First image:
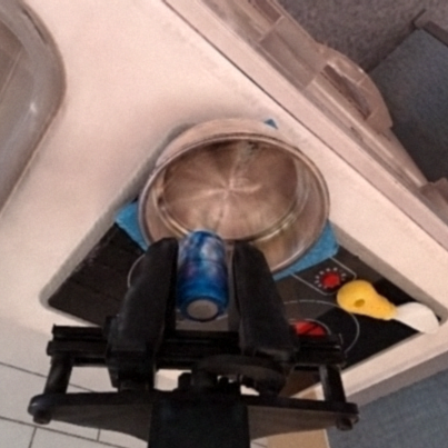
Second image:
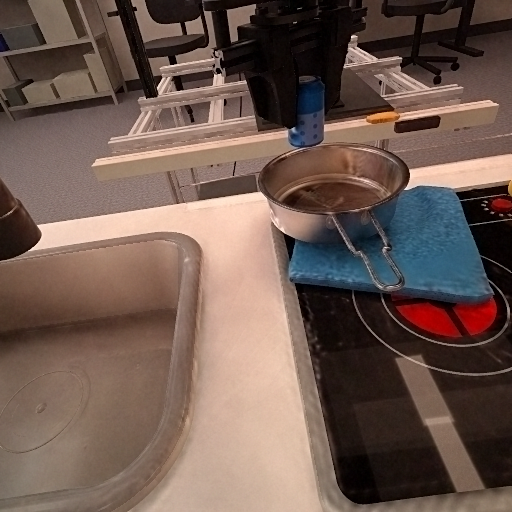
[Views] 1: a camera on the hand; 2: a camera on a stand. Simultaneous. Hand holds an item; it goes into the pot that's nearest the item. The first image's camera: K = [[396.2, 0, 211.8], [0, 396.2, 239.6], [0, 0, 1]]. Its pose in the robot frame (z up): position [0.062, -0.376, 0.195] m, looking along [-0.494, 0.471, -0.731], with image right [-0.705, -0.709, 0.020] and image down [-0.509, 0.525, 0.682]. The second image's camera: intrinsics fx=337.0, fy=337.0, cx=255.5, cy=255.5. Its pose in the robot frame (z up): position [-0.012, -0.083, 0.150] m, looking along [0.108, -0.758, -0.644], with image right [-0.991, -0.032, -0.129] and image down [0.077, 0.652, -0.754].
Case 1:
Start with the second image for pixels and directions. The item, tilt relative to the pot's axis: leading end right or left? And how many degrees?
0°
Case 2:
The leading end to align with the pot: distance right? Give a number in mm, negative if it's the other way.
14.9
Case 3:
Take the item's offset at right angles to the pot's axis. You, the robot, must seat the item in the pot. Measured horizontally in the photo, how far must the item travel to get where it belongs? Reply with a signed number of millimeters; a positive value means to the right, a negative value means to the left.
+14.9 mm
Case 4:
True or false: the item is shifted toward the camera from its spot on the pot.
True
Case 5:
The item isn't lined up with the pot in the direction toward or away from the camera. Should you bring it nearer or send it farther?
Farther
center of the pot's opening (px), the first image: (233, 220)
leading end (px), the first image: (202, 247)
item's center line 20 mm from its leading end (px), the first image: (202, 281)
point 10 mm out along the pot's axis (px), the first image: (234, 233)
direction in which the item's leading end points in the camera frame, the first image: [-0.01, -0.69, 0.72]
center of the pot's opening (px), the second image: (330, 172)
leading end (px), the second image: (306, 140)
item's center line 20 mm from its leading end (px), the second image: (305, 106)
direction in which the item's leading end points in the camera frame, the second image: [0.12, 0.75, 0.65]
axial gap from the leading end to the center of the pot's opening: 26.2 mm
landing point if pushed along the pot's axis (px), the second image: (307, 179)
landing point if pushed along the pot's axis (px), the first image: (202, 211)
